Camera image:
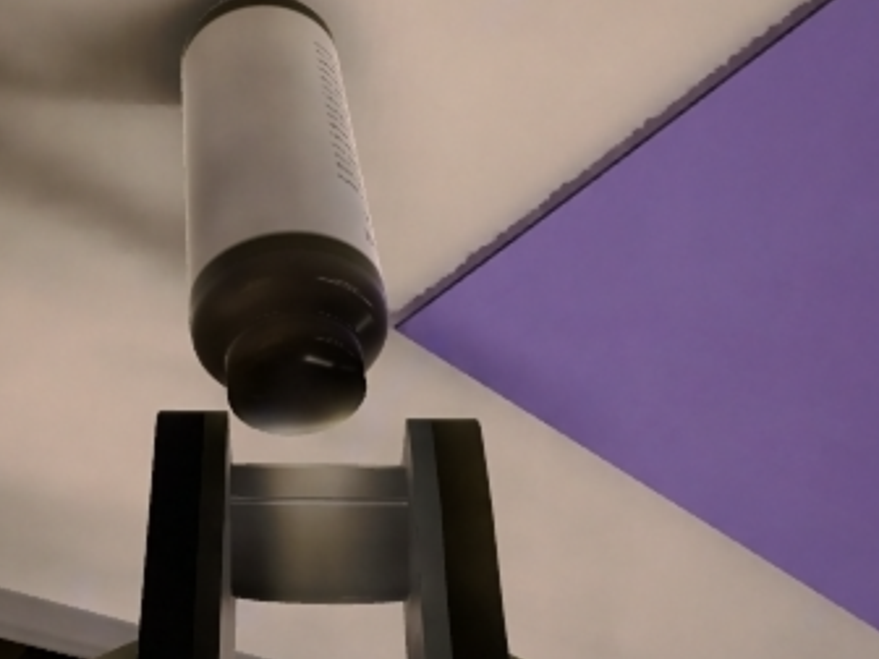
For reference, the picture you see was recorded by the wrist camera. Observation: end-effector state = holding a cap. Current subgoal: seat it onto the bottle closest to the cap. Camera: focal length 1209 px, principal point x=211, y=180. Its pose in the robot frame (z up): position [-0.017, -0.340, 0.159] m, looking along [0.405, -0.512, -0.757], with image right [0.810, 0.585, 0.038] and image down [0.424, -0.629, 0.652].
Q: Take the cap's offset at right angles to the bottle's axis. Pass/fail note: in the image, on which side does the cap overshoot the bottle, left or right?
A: Right
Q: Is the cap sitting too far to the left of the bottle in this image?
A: No
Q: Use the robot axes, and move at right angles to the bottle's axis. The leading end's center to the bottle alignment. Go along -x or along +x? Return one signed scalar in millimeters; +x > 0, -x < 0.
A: -1.6
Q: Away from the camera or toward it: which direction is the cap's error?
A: Away from the camera.
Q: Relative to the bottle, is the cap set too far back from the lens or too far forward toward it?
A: Too far back from the lens, 0.7 mm.
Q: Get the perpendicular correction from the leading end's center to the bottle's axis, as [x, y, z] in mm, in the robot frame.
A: [-1.6, -0.6, 0.0]
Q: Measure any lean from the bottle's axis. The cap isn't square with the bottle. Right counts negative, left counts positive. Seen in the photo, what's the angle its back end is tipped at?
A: 6°
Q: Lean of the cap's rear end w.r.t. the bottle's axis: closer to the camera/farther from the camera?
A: Farther
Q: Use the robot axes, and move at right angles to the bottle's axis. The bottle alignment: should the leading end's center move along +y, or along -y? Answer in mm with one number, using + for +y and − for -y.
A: -0.6
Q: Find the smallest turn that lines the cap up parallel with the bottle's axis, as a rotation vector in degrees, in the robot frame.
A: [-30, -19, 0]
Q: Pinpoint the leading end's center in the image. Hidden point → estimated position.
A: x=320, y=465
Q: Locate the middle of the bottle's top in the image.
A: x=296, y=392
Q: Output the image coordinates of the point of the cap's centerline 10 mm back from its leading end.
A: x=321, y=561
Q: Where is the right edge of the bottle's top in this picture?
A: x=367, y=384
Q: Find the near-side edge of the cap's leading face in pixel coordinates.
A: x=312, y=463
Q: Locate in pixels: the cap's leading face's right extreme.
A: x=419, y=466
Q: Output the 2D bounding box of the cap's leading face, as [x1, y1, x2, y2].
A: [222, 463, 419, 467]
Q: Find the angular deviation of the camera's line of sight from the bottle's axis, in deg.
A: 51
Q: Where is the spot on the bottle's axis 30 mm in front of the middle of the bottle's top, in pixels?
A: x=325, y=638
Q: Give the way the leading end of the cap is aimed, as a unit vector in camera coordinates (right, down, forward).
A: [0.01, -0.97, 0.24]
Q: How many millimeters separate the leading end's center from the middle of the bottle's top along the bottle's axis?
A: 9.8 mm
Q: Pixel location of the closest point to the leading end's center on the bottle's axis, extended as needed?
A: x=305, y=463
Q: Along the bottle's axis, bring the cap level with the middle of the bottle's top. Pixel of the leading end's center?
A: x=311, y=394
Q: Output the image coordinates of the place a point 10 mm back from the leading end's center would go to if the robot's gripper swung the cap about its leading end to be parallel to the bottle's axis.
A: x=330, y=546
